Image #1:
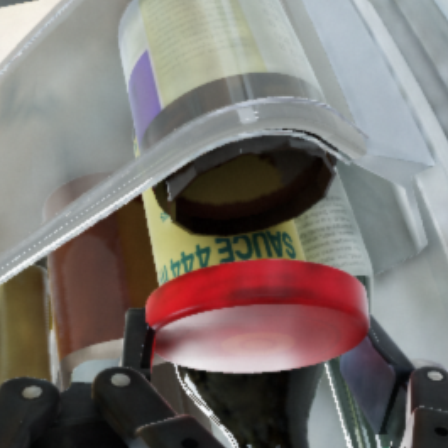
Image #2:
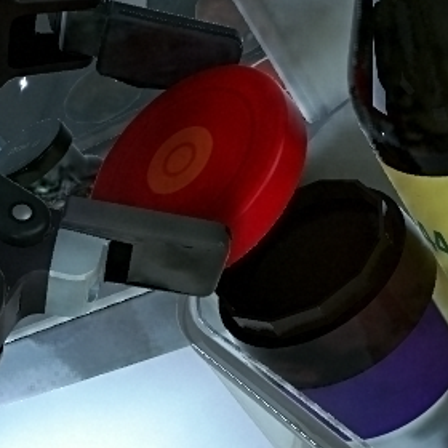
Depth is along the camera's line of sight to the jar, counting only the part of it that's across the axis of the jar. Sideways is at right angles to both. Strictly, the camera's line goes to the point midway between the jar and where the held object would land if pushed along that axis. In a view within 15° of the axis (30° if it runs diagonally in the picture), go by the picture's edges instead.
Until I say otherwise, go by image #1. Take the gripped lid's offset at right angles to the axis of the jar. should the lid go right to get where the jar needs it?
yes
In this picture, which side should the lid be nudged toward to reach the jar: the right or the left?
It should be nudged toward the right.
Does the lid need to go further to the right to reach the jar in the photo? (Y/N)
Y
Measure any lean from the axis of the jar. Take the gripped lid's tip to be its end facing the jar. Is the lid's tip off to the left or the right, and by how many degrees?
The right, 10°
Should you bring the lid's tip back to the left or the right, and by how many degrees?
The left, 10°
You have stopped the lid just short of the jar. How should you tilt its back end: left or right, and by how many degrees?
Right, 10°
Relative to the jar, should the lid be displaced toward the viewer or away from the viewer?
Away from the viewer
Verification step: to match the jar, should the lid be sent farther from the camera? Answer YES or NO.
YES
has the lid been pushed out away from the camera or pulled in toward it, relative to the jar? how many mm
pulled in toward the camera, 9.6 mm
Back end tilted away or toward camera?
toward
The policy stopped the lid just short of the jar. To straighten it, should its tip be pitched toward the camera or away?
Its tip should be pitched toward the camera.
